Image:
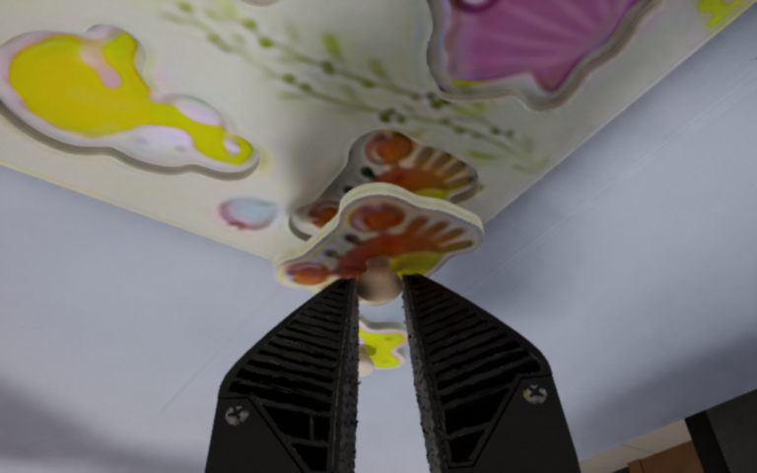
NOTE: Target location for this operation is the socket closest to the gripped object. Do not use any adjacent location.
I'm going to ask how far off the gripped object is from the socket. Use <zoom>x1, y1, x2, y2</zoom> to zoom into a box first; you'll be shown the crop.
<zoom>140, 0, 550, 410</zoom>
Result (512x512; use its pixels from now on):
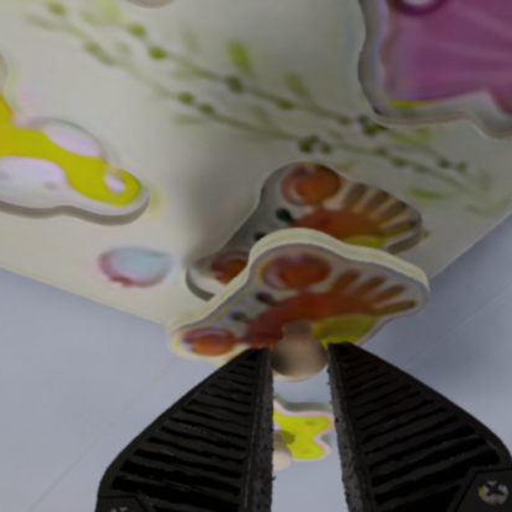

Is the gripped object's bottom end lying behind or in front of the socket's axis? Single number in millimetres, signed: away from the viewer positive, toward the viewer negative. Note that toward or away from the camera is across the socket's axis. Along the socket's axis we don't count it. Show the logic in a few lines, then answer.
Leading end at x=290, y=309, socket at x=300, y=257
Gap along the axis ≈ 23.0 mm
Pushed straight in, it lands at x=287, y=238
Its miss has a component of 19.5 px toward the viewer
Scale that way ≈ 2.66 px/mm
Offset = 19.5 / 2.66 = 7.3 mm
=> -7.3

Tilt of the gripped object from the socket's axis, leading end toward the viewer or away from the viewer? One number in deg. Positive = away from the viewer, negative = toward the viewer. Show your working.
If it were straight, the gripped object would be seen about 52° from end-on
It's seen about 59° from end-on
Its rear end leans 59 - 52 = 7° away from the viewer, so its leading end points toward the viewer
=> -7

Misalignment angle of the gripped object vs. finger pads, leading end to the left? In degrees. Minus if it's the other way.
0
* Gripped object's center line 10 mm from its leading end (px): x=293, y=347
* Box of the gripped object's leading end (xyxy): [168, 227, 427, 370]
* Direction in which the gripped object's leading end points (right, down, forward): [-0.05, -0.85, 0.52]
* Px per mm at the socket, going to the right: 3.8
